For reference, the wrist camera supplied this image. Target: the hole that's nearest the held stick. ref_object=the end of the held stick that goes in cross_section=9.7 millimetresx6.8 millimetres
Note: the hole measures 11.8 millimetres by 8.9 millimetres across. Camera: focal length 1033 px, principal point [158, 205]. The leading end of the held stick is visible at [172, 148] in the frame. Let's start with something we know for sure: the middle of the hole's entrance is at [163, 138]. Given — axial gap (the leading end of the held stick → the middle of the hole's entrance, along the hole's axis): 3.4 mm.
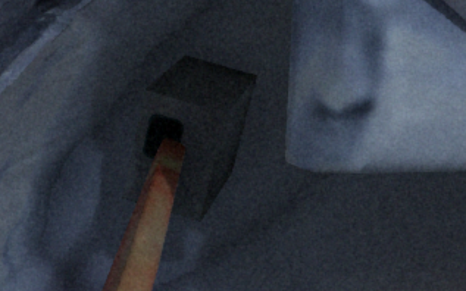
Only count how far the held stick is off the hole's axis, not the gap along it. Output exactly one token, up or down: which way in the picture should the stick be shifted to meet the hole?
up

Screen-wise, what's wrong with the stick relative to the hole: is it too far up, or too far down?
It's too far down on the screen.

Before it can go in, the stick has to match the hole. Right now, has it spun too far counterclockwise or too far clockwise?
clockwise

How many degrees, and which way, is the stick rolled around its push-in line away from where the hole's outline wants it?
17° clockwise.

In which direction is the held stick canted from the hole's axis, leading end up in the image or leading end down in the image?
up

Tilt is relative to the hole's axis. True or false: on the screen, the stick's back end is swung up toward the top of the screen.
False

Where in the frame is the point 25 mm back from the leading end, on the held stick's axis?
[160, 182]

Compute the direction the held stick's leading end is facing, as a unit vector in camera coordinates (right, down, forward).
[0.13, -0.40, 0.91]

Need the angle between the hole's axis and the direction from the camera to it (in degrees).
22

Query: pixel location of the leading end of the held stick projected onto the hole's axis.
[160, 142]
